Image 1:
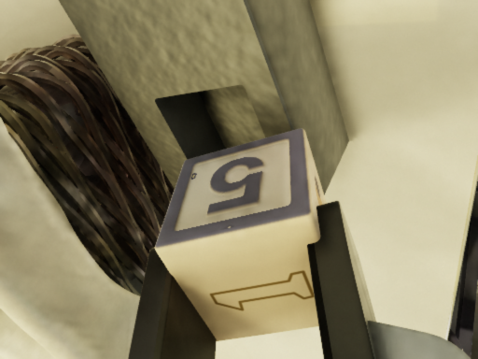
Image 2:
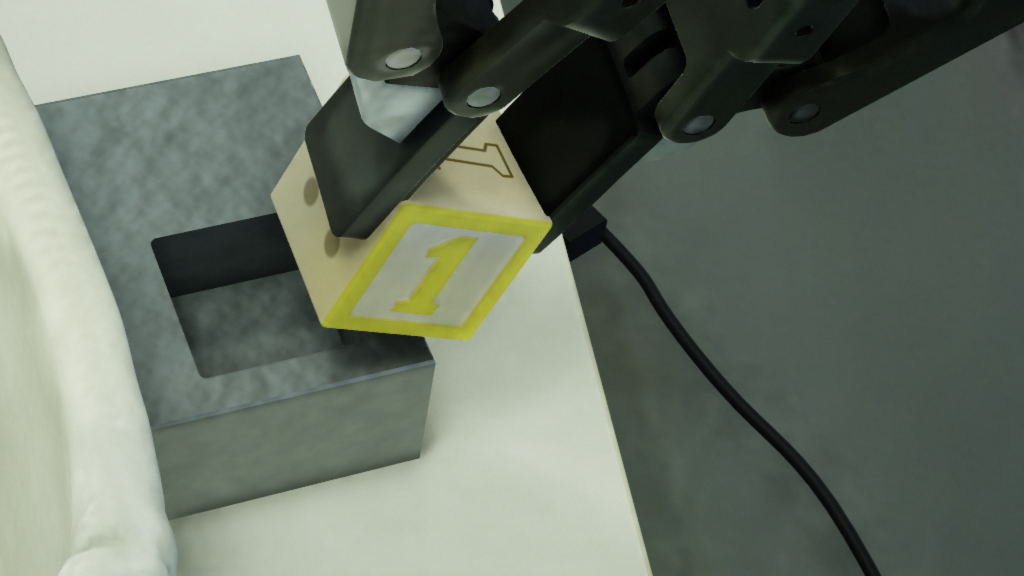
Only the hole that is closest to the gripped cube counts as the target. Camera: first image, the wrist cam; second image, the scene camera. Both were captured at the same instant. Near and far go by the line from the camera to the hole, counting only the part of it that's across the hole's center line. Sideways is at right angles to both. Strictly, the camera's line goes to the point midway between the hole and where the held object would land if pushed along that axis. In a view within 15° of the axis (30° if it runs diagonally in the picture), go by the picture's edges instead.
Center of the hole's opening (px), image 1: (218, 141)
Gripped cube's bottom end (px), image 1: (261, 192)
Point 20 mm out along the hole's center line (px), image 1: (181, 188)
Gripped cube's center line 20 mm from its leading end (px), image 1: (258, 249)
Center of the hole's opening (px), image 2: (260, 289)
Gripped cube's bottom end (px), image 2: (368, 269)
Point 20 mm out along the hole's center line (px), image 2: (266, 215)
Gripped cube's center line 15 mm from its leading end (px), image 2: (409, 209)
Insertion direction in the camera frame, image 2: [-0.12, 0.62, 0.78]
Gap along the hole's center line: 11.1 mm
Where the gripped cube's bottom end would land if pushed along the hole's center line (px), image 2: (363, 309)
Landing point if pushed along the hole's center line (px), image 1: (277, 165)
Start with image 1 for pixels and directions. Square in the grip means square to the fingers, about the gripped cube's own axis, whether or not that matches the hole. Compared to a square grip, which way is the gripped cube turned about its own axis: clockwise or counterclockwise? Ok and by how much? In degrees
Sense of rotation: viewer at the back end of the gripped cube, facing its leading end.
2.3° clockwise
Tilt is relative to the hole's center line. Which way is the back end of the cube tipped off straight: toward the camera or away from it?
The back end is tipped toward the camera.
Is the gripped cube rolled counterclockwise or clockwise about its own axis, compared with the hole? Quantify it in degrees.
1.9° clockwise
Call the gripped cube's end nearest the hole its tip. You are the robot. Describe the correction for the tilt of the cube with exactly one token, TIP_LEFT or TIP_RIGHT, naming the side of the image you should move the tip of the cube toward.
TIP_RIGHT
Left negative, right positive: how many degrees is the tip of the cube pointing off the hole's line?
-14.7°
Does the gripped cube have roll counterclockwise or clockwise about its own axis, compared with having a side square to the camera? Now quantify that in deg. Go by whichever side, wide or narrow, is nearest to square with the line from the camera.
20.2° counterclockwise
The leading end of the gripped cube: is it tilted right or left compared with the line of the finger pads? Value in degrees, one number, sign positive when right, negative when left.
-0.2
